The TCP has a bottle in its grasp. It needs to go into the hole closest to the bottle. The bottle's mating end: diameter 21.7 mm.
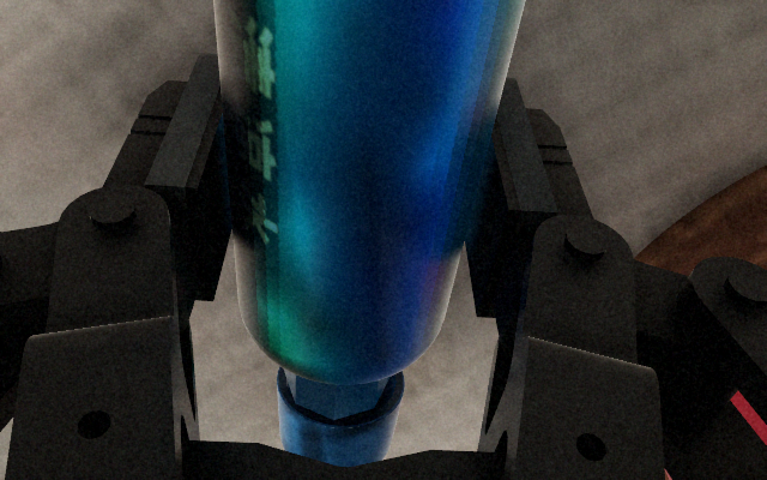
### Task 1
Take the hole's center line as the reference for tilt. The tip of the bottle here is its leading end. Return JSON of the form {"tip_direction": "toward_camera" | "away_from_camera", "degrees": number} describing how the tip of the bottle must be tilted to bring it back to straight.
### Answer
{"tip_direction": "toward_camera", "degrees": 11}
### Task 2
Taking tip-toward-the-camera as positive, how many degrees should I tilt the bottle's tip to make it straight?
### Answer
11 degrees
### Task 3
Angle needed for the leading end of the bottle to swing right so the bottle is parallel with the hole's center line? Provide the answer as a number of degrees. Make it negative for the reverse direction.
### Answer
0
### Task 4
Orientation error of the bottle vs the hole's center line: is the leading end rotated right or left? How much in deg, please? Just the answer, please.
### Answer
0°
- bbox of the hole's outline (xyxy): [286, 340, 395, 419]
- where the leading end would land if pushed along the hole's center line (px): (336, 384)
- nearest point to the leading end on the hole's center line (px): (342, 365)
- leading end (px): (337, 373)
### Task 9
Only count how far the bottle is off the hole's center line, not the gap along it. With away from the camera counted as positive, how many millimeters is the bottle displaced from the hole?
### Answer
-2.3 mm
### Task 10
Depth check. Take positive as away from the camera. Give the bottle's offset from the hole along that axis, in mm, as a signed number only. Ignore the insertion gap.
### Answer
-2.3
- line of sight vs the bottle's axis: 35°
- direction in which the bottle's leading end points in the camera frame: [-0.10, 0.72, 0.68]
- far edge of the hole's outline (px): (344, 339)
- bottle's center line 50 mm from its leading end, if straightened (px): (354, 170)
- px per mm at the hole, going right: 4.4
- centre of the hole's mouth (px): (341, 377)
